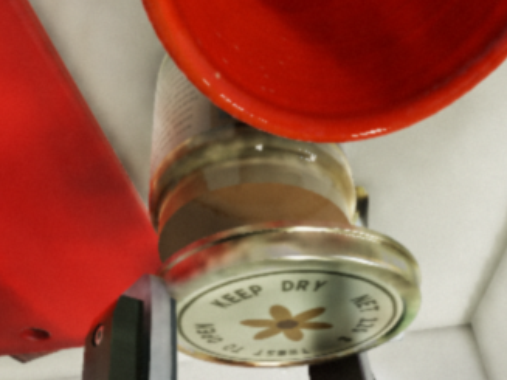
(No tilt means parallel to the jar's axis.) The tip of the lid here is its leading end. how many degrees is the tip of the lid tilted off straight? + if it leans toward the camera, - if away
+4°
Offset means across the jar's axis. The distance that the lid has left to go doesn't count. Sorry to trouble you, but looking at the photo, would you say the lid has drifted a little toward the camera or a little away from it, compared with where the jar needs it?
toward
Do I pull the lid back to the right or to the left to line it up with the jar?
left
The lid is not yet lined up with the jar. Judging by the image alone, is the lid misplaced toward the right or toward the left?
Toward the right
